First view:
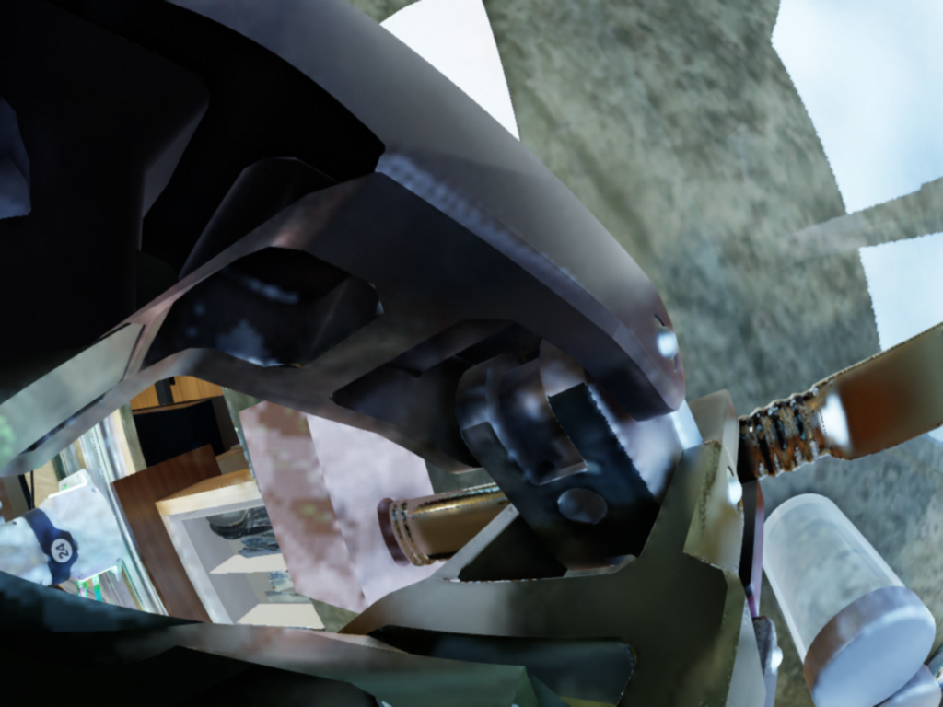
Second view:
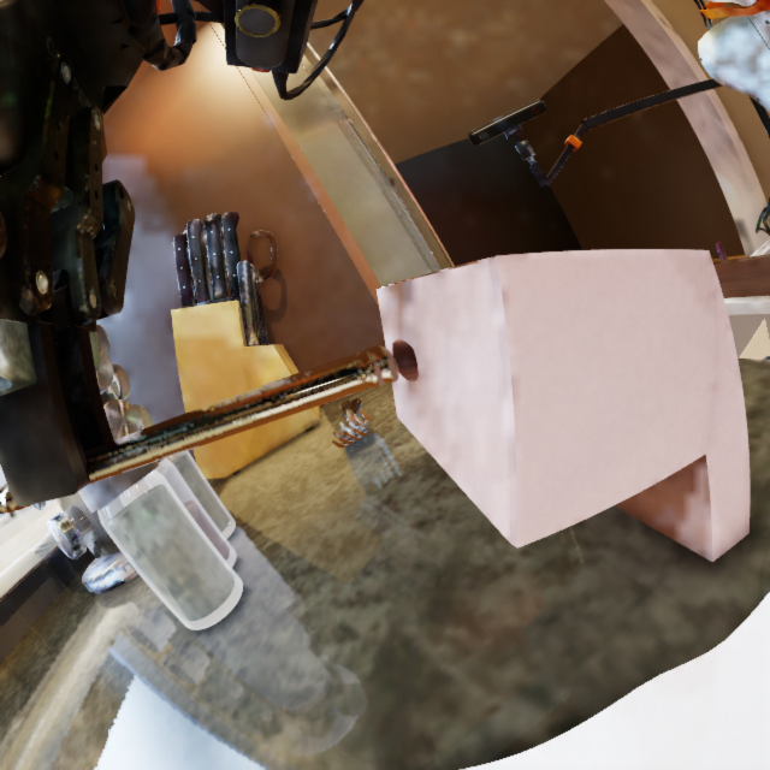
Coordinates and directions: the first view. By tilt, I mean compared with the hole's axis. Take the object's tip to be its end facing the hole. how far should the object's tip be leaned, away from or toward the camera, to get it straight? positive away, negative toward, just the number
+3°
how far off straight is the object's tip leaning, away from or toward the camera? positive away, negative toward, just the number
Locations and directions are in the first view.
-3°
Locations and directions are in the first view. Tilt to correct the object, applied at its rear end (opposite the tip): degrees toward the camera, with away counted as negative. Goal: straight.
3°
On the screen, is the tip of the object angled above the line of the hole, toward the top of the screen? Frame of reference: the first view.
No
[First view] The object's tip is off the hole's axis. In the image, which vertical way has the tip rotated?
Down
